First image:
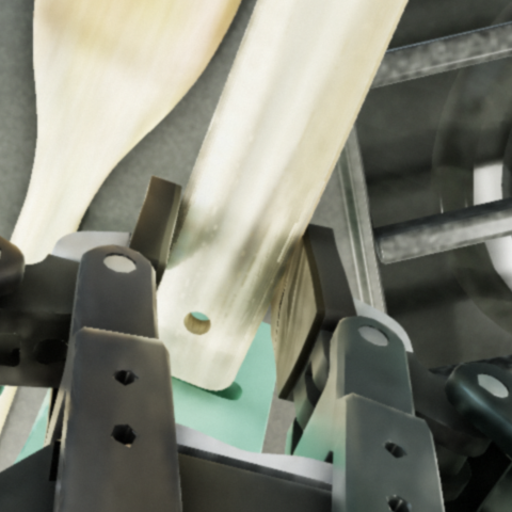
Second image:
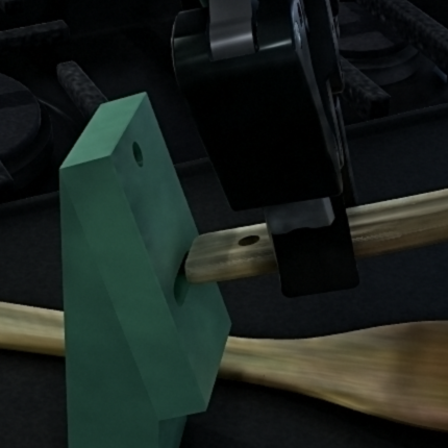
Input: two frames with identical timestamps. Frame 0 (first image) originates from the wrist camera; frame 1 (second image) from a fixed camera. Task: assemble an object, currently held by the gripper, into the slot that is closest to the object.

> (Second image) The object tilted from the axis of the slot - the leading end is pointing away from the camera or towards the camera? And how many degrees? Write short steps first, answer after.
Leading end at (191, 260)
50 mm back along its center line: (362, 221)
If it were straight, that would be at (361, 219)
The difference has a component of 0.6 px away from the camera
At about 0.63 px/mm, that's 0.6 / 0.63 = 1.0 mm
Its back end leans asin(1.0 / 50) = 1° that way, so its leading end points towards the camera
Final answer: 1° towards
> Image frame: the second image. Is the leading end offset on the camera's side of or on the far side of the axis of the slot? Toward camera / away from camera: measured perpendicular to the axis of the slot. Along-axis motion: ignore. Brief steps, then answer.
The second image: leading end at (191, 260), slot at (184, 277)
The first image: leading end at (177, 370), slot at (190, 373)
Let g be the gap along the axis, d the offset away from the second image's camera, and s the offset downward in the second image
s ≈ -4.3 mm
In the second image it looks 3.2 mm out along the axis: 0.96 g + 0.29 d = 3.2
In the first image it looks -3.3 mm across the axis (right is positive): -0.94 d + 0.34 s = -3.3
Solving: g = 2.7 mm, d = 2.0 mm
Final answer: Far side
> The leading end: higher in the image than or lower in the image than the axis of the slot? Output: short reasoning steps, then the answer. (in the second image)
Leading end at (191, 260), slot at (184, 277)
Gap along the axis ≈ 2.7 mm
Pushed straight in, it lands at (182, 262)
Its miss has a component of 15.2 px up in the image
Scale that way ≈ 3.51 px/mm
Offset = 15.2 / 3.51 = 4.3 mm
Final answer: Higher
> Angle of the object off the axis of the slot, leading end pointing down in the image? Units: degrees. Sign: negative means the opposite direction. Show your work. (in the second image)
Leading end at (191, 260)
50 mm back along its center line: (362, 221)
If it were straight, that would be at (361, 219)
The difference has a component of 1.9 px down in the image
At about 3.64 px/mm, that's 1.9 / 3.64 = 0.5 mm
Its back end leans asin(0.5 / 50) = 1° that way, so its leading end points up in the image
Final answer: -1
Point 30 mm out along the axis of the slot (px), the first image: (229, 287)
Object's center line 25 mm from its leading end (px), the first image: (208, 295)
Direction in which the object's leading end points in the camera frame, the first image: [-0.30, 0.77, 0.56]
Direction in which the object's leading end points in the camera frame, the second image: [-0.93, 0.23, 0.30]
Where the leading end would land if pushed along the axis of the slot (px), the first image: (174, 377)
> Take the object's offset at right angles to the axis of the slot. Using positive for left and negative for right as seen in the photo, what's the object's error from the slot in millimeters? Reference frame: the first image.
+3.3 mm
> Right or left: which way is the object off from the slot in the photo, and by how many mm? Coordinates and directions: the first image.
Left, 3.3 mm
